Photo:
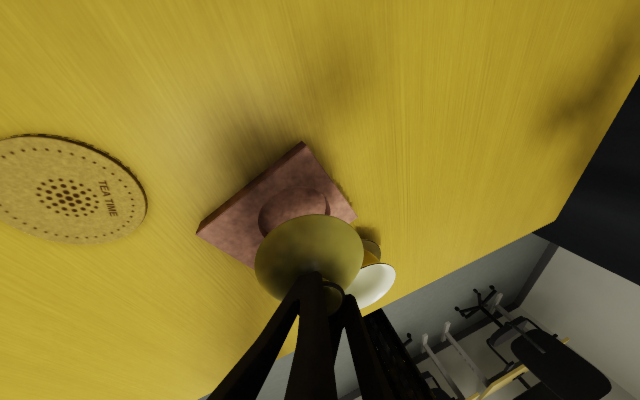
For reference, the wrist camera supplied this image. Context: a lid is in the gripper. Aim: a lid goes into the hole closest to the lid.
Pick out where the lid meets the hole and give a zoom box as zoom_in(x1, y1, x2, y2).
zoom_in(190, 60, 440, 310)
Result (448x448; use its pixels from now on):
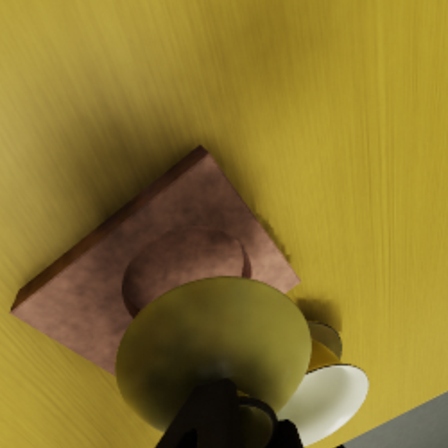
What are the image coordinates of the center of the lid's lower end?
(217, 362)
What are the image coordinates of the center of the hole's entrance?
(190, 285)
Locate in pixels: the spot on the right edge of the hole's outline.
(250, 263)
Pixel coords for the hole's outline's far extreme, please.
(206, 331)
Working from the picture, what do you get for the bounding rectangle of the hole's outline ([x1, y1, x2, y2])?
[121, 225, 251, 336]
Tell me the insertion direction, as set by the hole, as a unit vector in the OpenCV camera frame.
[-0.30, -0.46, 0.83]
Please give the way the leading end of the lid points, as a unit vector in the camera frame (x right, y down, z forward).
[-0.19, -0.37, 0.91]
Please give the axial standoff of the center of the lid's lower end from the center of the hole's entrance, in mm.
77
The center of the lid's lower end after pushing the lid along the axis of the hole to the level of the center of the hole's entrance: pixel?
(182, 264)
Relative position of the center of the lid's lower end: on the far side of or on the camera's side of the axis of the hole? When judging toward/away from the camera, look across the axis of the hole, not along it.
camera's side
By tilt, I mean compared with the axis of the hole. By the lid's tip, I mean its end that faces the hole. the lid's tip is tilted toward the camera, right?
no
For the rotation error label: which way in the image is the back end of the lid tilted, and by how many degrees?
Left, 5°
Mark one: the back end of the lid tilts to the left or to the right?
left
